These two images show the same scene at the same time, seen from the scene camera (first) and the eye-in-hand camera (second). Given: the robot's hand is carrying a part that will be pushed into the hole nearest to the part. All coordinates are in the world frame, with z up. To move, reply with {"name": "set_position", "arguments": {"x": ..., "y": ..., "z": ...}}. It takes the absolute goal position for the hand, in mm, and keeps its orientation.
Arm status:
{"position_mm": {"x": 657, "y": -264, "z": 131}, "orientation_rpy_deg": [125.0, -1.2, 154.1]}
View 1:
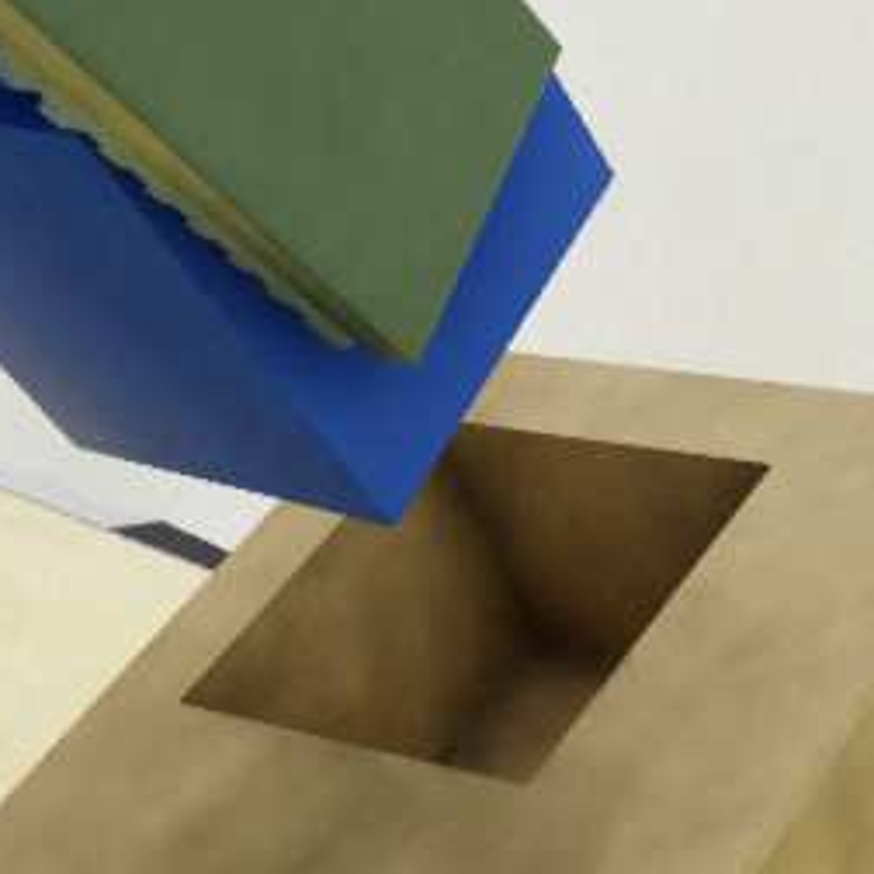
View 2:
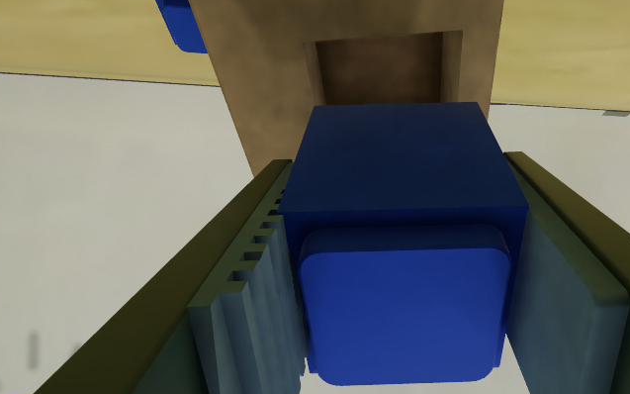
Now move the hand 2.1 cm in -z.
{"name": "set_position", "arguments": {"x": 657, "y": -264, "z": 110}}
